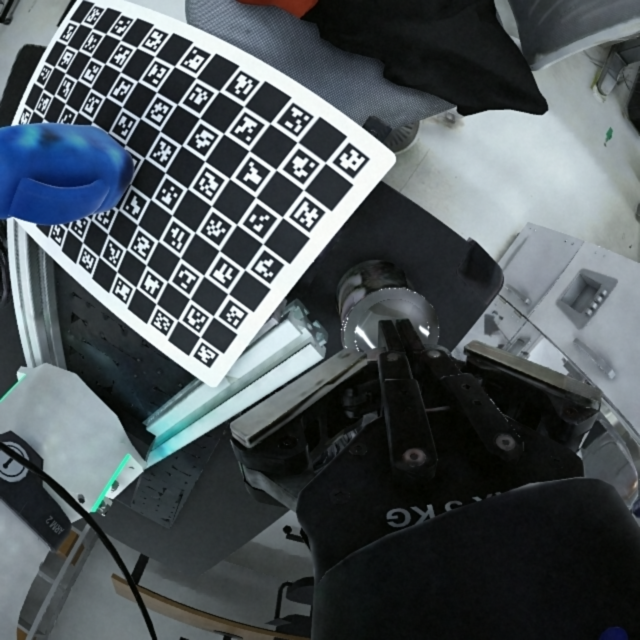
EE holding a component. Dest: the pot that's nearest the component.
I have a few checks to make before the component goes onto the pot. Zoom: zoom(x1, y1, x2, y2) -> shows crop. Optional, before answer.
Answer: zoom(310, 210, 500, 400)
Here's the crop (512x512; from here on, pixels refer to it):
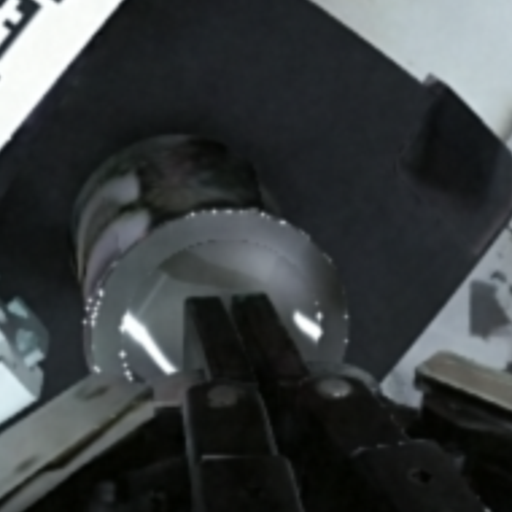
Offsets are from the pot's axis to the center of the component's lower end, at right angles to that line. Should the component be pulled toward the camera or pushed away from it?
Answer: pushed
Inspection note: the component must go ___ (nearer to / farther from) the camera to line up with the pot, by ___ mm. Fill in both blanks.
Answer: Farther from, 7 mm
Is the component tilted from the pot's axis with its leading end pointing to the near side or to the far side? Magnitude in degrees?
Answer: Far side, 4.4°
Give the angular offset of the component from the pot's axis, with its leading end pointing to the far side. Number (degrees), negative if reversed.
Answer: 4.4
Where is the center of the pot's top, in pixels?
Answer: (203, 337)
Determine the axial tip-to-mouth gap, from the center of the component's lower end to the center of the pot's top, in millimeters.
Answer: 13 mm
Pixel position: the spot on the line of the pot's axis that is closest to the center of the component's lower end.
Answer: (209, 365)
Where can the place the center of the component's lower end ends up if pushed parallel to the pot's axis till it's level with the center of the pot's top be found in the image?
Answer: (213, 307)
